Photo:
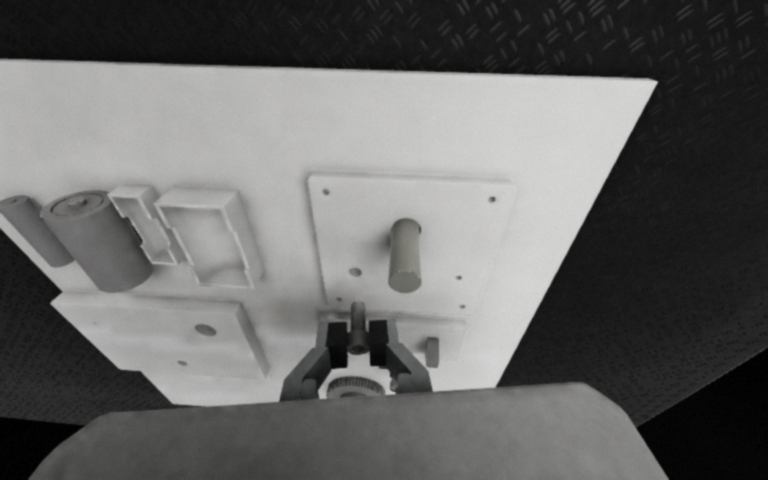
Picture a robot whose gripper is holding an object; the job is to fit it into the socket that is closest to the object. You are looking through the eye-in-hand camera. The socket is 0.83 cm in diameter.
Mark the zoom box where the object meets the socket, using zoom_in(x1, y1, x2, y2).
zoom_in(300, 240, 420, 360)
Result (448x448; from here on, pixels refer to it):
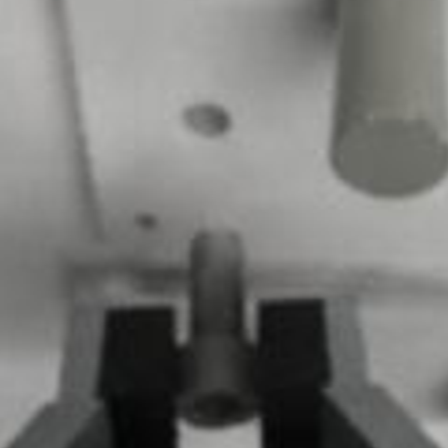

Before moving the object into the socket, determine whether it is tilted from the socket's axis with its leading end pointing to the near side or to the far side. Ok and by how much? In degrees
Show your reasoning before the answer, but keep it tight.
If it were straight, the object would be seen about 52° from end-on
It's seen about 53° from end-on
Its tail end leans 53 - 52 = 1° to the far side, so its leading end points to the near side
So: 1° to the near side

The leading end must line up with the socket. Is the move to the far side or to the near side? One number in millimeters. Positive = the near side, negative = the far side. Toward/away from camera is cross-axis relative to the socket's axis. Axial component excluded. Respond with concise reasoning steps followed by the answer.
Leading end at (217, 243), socket at (206, 121)
Gap along the axis ≈ 28.9 mm
Pushed straight in, it lands at (238, 115)
Its miss has a component of 10.5 px to the near side
Scale that way ≈ 3.91 px/mm
Offset = 10.5 / 3.91 = 2.7 mm
So: -2.7

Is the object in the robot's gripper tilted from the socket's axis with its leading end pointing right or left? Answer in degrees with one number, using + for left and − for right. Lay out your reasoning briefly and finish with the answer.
Leading end at (217, 243)
20 mm back along its center line: (218, 355)
If it were straight, that would be at (199, 352)
The difference has a component of 19.1 px right
At about 6.85 px/mm, that's 19.1 / 6.85 = 2.8 mm
Its tail end leans asin(2.8 / 20) = 8° that way, so its leading end points left
So: 8

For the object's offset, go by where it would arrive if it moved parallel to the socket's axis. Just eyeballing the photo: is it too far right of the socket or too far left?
It's too far right.

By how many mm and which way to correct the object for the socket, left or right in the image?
5.4 mm left
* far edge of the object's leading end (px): (214, 259)
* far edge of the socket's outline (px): (203, 137)
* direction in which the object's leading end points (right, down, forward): [-0.07, -0.66, 0.75]
